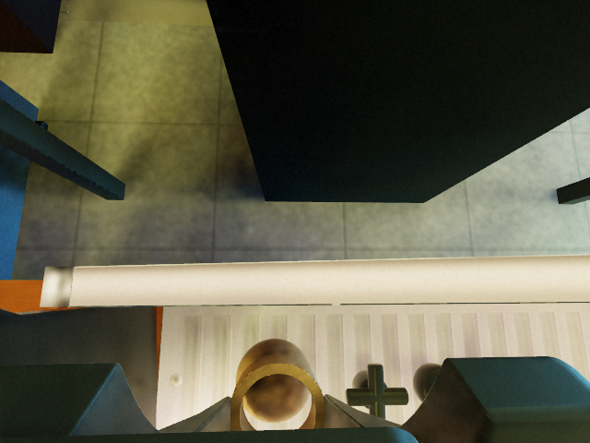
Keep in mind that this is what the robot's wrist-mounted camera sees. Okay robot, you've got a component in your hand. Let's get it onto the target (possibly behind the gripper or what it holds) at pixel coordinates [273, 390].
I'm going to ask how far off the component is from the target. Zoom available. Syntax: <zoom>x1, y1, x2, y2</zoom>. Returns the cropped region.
<zoom>220, 313, 350, 443</zoom>
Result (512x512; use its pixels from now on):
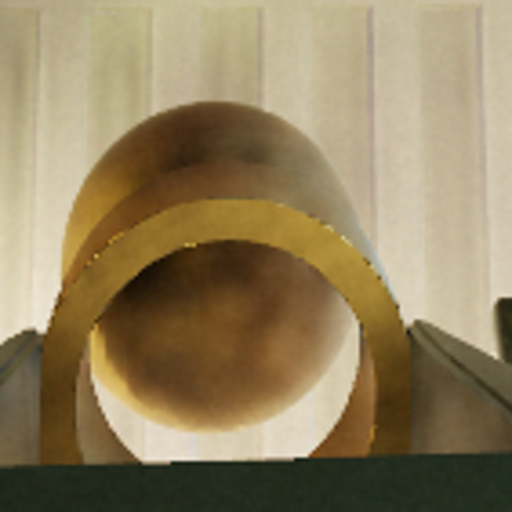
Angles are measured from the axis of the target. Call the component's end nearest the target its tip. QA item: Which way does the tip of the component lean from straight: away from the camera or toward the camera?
The tip leans 3° toward the camera.
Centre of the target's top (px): [211, 304]
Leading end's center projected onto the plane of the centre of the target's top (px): [225, 335]
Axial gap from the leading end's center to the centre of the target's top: 0.2 cm
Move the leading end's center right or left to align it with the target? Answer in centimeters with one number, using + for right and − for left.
-0.2
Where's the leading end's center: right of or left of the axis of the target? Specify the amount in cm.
Right, 0.2 cm
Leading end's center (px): [225, 342]
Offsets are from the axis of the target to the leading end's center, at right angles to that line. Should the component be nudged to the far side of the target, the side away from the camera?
No
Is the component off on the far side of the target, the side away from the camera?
Yes
